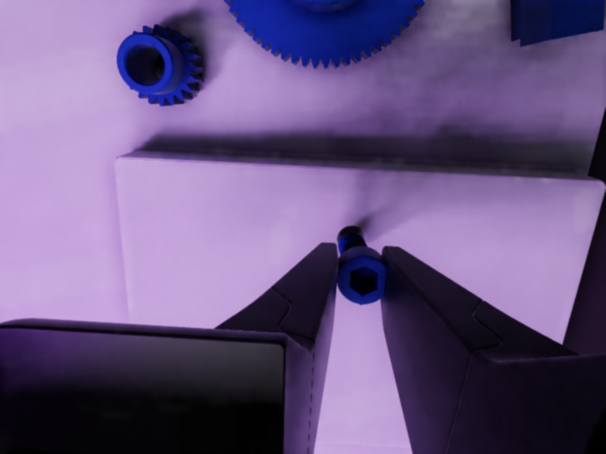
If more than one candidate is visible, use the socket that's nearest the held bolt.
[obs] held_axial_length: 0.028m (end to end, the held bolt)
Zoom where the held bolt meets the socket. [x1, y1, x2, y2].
[310, 220, 410, 320]
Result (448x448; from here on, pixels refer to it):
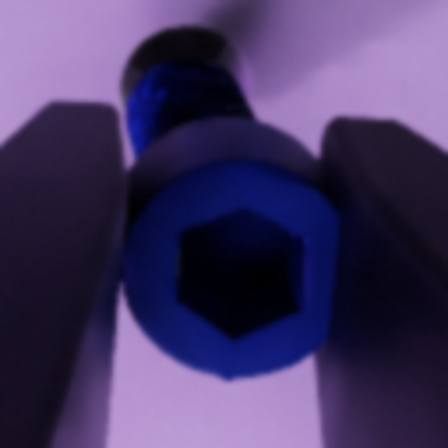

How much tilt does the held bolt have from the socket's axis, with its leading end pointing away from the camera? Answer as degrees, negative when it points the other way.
3

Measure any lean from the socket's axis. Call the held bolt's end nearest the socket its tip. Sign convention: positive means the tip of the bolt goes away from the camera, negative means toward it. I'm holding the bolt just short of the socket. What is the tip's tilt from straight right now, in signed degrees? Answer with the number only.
3

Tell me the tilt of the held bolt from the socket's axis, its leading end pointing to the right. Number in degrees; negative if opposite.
0

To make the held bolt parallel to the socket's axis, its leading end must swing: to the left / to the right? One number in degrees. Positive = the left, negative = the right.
0

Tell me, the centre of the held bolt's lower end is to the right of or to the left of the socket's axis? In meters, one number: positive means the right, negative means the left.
-0.0004

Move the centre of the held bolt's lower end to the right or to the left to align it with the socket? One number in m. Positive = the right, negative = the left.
0.0004

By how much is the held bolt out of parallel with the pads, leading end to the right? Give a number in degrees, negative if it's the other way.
0

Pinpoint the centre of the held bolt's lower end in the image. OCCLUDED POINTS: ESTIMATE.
(185, 112)

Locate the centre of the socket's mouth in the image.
(185, 87)

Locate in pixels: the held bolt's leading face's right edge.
(245, 99)

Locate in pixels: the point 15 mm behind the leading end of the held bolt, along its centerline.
(201, 187)

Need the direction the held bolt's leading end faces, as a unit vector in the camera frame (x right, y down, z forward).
[0.05, -0.26, 0.96]

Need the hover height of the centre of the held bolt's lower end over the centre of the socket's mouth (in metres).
0.0052

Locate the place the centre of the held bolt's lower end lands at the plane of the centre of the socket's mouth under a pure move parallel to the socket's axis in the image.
(179, 87)

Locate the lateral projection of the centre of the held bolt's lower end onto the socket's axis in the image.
(191, 112)
